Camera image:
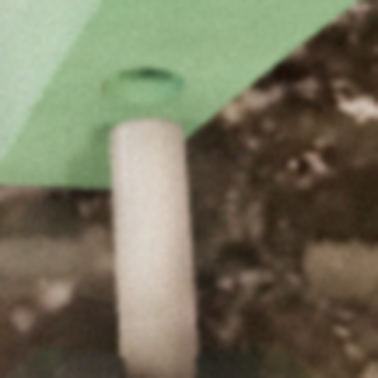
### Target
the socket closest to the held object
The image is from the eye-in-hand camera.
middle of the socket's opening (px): (142, 86)
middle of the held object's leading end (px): (146, 128)
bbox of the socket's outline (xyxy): [100, 68, 185, 103]
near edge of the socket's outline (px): (141, 68)
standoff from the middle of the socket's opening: 3.2 mm
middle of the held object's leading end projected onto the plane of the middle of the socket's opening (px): (145, 108)
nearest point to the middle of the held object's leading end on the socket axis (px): (144, 107)
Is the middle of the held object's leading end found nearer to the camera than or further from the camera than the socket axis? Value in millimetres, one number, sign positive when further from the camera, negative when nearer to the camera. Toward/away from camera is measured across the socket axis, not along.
7.5
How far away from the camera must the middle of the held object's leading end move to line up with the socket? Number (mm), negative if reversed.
-7.5
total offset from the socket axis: 7.5 mm
